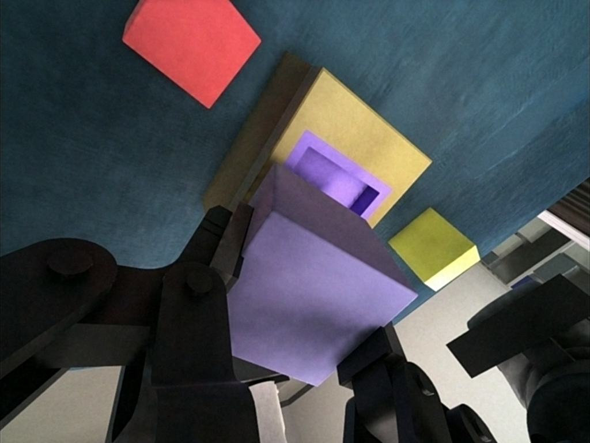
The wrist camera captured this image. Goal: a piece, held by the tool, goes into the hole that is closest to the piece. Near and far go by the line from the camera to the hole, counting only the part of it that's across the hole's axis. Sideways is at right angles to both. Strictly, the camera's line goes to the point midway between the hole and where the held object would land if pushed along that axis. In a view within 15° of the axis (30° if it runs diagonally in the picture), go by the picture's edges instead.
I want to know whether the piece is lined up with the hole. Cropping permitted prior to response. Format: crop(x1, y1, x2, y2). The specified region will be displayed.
crop(150, 10, 490, 350)
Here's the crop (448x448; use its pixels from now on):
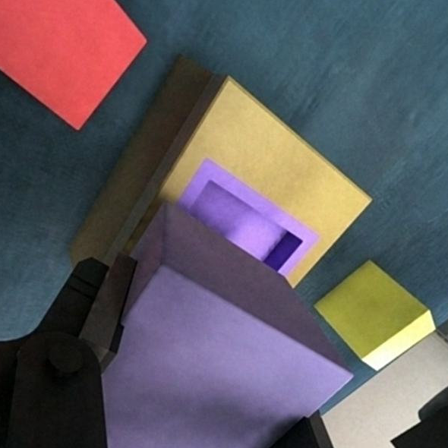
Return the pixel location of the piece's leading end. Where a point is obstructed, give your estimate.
[187, 295]
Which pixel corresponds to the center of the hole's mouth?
[222, 262]
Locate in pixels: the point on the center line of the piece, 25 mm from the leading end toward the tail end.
[191, 337]
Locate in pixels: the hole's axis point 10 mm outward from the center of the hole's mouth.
[229, 275]
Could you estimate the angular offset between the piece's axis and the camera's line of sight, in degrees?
29°
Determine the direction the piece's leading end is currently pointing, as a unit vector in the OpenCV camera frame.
[-0.06, -0.44, 0.89]
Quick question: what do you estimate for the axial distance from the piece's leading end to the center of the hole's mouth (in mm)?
20.1 mm
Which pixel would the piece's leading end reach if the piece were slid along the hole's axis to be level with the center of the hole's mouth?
[178, 267]
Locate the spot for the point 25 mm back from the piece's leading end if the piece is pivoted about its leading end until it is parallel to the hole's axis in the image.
[203, 344]
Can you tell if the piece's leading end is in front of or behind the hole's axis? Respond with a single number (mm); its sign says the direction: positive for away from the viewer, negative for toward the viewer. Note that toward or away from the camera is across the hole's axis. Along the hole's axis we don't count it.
-6.7
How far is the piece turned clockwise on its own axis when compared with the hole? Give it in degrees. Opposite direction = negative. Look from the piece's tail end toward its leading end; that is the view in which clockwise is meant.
+1
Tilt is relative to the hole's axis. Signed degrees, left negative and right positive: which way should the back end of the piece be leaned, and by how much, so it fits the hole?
+5°
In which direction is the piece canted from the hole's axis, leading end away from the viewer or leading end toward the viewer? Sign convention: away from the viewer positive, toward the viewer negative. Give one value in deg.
+9
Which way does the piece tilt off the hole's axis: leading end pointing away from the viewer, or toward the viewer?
Away
